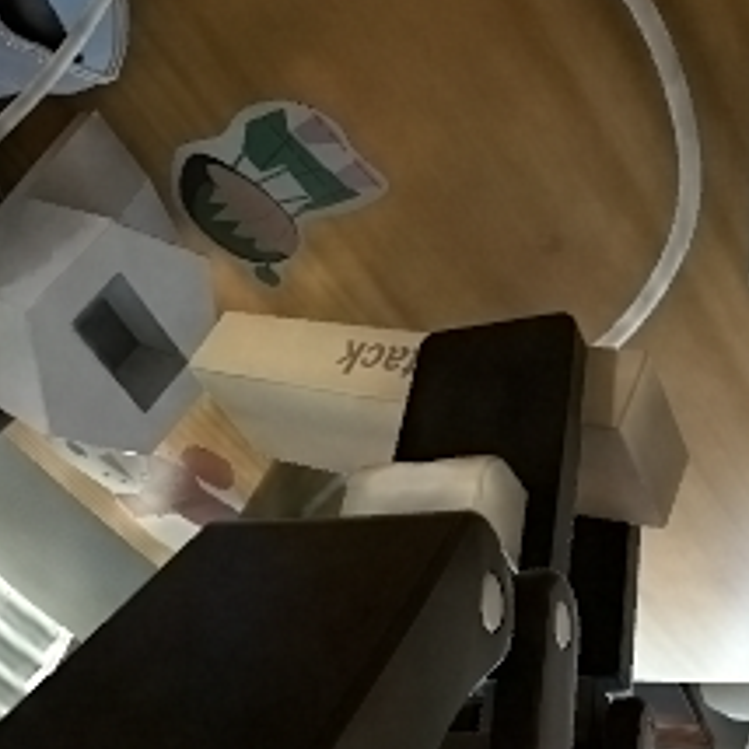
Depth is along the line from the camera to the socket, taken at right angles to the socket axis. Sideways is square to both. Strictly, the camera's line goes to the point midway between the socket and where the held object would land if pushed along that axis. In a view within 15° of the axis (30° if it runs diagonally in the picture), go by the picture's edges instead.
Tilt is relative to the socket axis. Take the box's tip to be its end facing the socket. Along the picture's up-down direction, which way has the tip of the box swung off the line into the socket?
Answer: Downward
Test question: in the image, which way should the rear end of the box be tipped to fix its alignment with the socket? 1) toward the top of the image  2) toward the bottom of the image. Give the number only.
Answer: 2
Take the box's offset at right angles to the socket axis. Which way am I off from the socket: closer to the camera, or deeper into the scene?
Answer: Deeper into the scene.
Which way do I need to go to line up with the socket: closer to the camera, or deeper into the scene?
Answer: Closer to the camera.
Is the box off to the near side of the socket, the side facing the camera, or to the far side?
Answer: far
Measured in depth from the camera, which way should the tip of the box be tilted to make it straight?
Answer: Away from the camera
